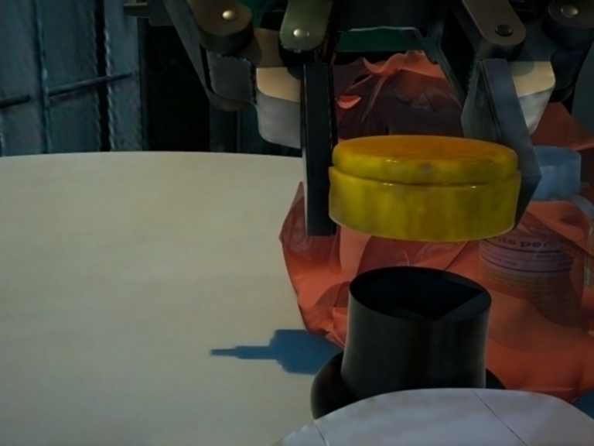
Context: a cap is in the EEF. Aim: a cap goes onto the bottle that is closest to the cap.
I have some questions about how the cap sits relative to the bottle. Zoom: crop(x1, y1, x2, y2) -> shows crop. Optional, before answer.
crop(240, 60, 560, 380)
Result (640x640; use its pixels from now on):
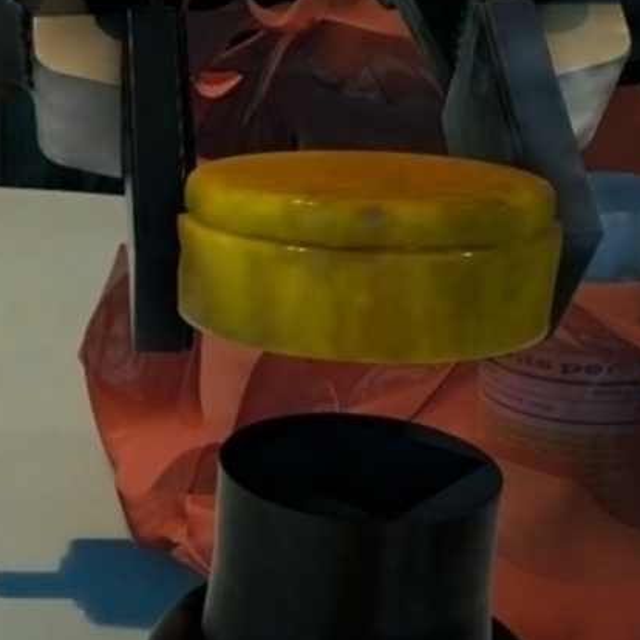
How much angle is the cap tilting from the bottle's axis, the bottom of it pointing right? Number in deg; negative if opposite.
1
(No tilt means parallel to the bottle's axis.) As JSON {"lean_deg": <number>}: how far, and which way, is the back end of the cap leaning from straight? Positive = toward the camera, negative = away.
{"lean_deg": -2}
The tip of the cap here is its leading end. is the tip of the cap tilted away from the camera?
no
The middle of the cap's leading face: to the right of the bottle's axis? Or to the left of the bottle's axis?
Left
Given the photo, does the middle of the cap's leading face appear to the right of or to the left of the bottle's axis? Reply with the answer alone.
Left
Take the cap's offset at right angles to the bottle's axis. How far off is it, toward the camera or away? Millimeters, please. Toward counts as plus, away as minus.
-1.8 mm
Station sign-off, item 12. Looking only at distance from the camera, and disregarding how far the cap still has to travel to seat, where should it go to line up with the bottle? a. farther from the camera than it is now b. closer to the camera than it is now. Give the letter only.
b
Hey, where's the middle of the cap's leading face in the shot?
(359, 311)
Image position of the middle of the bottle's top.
(358, 462)
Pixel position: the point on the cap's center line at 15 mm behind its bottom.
(367, 175)
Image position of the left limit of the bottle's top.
(218, 448)
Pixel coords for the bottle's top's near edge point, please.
(354, 523)
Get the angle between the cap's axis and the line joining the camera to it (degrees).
76 deg
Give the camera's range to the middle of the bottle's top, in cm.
15.4 cm
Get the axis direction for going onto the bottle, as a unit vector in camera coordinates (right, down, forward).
[-0.02, 0.95, 0.30]
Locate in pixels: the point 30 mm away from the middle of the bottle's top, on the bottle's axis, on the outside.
(379, 200)
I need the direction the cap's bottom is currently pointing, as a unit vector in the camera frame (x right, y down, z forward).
[-0.01, 0.96, 0.26]
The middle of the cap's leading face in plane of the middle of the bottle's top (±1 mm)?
No
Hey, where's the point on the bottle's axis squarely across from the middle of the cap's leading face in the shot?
(370, 316)
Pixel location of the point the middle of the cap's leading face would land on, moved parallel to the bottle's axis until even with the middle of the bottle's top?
(348, 454)
